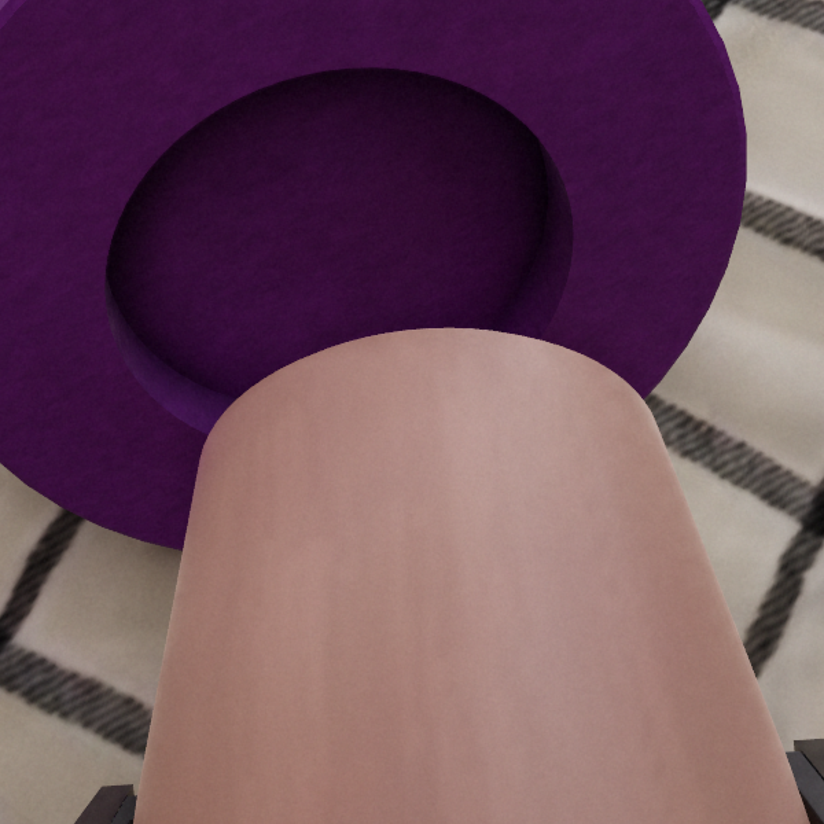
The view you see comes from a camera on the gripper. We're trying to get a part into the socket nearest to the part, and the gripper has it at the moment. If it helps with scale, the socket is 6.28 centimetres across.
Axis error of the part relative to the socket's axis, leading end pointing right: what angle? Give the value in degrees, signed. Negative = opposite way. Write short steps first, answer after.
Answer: Leading end at x=427, y=469
30 mm back along its center line: x=447, y=686
If it were straight, that would be at x=492, y=661
The difference has a component of 50.3 px left
At about 8.94 px/mm, that's 50.3 / 8.94 = 5.6 mm
Its tail end leans asin(5.6 / 30) = 11° that way, so its leading end points right
Final answer: +11

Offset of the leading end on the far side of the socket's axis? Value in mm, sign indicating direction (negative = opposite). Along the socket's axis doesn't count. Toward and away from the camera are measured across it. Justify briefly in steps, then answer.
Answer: Leading end at x=427, y=469, socket at x=345, y=286
Gap along the axis ≈ 20.6 mm
Pushed straight in, it lands at x=392, y=366
Its miss has a component of 90.7 px away from the camera
Scale that way ≈ 5.53 px/mm
Offset = 90.7 / 5.53 = 16.4 mm
Final answer: +16.4

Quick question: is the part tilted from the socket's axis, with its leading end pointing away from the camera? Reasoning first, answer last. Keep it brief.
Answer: If it were straight, the part would be seen about 48° from end-on
It's seen about 55° from end-on
Its tail end leans 55 - 48 = 7° away from the camera, so its leading end points towards the camera
Final answer: No

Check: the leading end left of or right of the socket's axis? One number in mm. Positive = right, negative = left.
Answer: +2.8
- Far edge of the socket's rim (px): x=397, y=441
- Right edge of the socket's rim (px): x=572, y=211
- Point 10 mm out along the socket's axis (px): x=360, y=333
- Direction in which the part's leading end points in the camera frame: [-0.03, -0.78, 0.63]
